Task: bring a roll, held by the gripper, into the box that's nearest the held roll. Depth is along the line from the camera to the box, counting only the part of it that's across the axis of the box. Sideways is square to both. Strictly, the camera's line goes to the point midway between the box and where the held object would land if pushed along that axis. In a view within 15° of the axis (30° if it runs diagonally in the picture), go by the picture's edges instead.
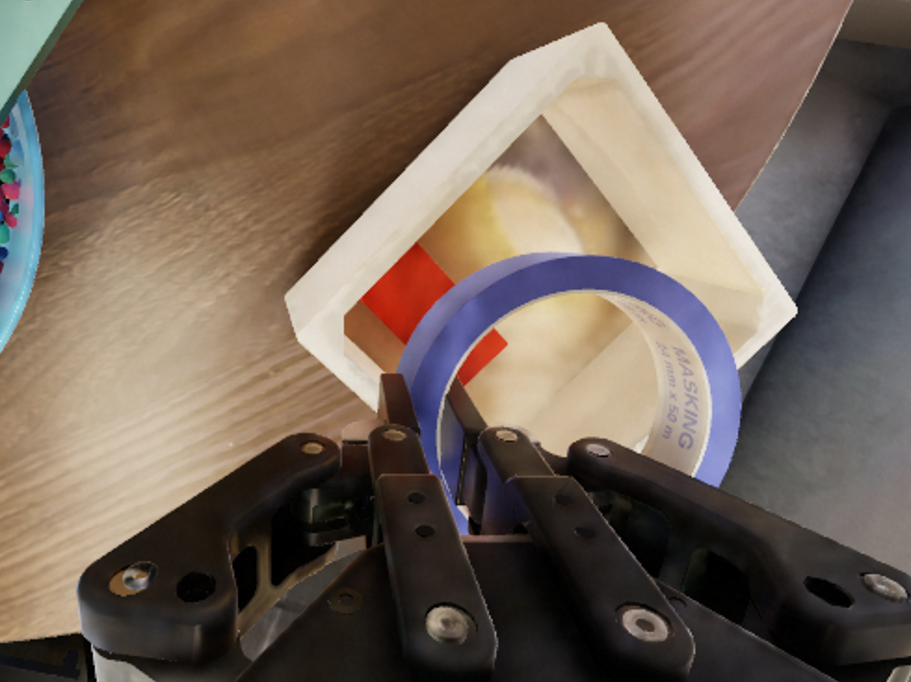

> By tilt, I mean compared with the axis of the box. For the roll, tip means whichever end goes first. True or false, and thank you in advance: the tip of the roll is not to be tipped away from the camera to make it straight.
True
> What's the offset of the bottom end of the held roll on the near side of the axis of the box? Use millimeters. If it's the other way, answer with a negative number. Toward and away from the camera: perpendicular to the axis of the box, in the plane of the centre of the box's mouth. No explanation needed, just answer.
+1
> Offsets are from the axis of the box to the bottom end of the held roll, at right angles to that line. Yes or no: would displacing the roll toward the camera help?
No
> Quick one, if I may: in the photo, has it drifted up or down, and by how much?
Down, 27 mm
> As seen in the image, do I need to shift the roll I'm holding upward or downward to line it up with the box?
upward
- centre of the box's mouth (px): (565, 324)
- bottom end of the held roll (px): (541, 405)
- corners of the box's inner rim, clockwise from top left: (599, 52), (780, 312), (539, 536), (321, 337)
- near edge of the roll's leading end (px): (413, 330)
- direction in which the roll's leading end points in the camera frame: [-0.07, -0.20, 0.98]
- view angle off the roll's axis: 29°
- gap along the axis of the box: 16 mm
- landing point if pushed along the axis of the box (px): (518, 387)
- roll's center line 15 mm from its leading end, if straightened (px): (566, 424)
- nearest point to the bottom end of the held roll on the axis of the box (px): (592, 336)
